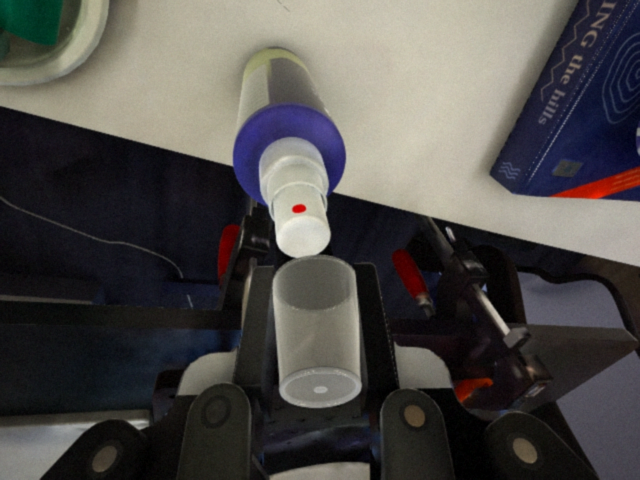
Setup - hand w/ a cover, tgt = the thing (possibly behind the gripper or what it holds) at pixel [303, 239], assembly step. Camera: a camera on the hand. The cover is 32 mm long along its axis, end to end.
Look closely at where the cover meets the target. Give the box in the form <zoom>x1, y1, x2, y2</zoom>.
<zoom>230, 170, 470, 410</zoom>
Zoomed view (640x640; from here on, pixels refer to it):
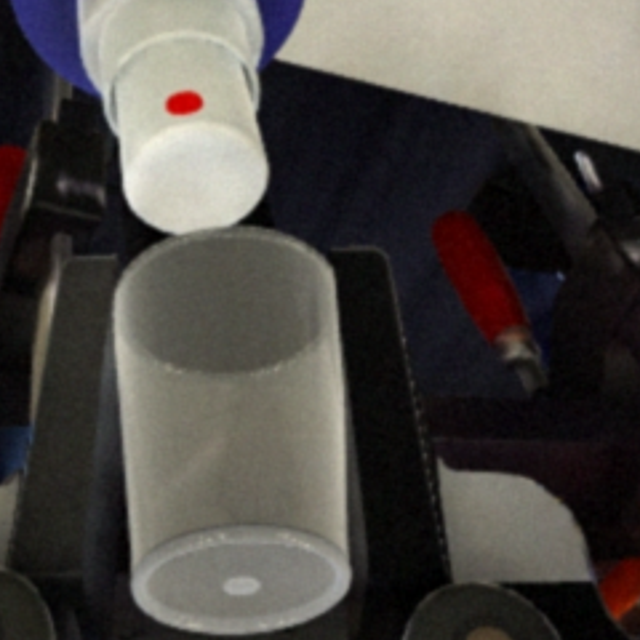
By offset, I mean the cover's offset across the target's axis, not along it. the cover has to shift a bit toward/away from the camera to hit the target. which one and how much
toward, 7 mm
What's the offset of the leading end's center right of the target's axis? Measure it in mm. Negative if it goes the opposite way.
1
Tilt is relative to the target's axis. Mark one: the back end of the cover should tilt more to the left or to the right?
right
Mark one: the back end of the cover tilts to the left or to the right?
left
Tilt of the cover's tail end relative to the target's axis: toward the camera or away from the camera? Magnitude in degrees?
0.2 degrees away
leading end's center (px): [227, 307]
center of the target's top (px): [197, 184]
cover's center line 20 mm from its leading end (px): [235, 467]
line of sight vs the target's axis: 40.3 degrees
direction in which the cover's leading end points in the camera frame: [-0.05, -0.66, 0.75]
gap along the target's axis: 14 mm
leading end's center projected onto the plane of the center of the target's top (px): [212, 226]
